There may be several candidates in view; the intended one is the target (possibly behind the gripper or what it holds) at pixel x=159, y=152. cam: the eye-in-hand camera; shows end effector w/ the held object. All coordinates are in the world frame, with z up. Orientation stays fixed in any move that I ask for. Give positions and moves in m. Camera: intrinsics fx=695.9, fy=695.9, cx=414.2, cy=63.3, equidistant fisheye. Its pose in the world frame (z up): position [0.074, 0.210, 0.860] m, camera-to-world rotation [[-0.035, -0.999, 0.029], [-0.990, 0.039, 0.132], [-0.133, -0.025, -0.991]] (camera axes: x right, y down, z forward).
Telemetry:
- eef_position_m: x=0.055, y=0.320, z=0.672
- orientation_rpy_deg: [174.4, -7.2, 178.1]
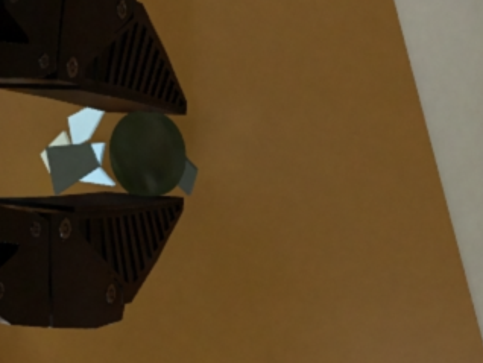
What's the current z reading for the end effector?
0.672
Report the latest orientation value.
[174.4, -7.2, 178.1]
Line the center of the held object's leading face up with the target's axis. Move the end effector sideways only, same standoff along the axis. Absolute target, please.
x=0.055, y=0.320, z=0.672
